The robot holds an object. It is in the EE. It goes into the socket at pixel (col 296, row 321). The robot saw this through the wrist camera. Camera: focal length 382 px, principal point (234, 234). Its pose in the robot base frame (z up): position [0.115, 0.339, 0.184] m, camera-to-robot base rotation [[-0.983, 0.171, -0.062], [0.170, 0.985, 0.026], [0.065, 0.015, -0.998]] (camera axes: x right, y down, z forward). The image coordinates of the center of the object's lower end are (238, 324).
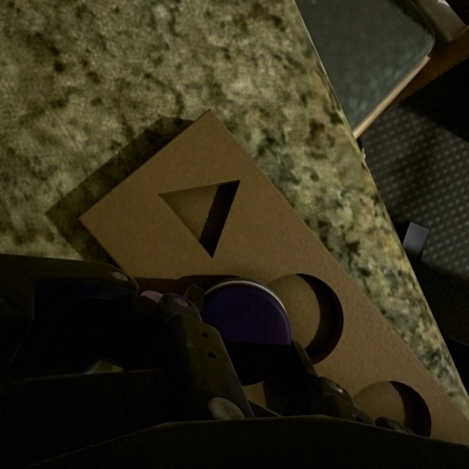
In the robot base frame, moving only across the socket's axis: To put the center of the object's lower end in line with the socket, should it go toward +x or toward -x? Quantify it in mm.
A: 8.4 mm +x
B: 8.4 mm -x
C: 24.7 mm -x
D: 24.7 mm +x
C
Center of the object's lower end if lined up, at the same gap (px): (298, 323)

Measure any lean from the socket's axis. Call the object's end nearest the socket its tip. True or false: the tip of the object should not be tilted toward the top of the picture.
True

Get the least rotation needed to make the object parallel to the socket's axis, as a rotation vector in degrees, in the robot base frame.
[4, -5, 0]
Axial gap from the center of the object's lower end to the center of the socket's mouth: 3.5 mm

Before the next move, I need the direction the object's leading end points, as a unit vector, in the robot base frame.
[-0.09, -0.07, -0.99]

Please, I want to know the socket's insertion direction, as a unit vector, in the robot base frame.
[0.00, 0.00, -1.00]
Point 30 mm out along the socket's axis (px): (316, 341)
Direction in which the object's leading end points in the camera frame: [0.01, -0.10, 0.99]

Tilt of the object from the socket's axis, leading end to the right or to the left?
Right
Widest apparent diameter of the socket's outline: 95 px
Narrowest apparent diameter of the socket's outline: 93 px
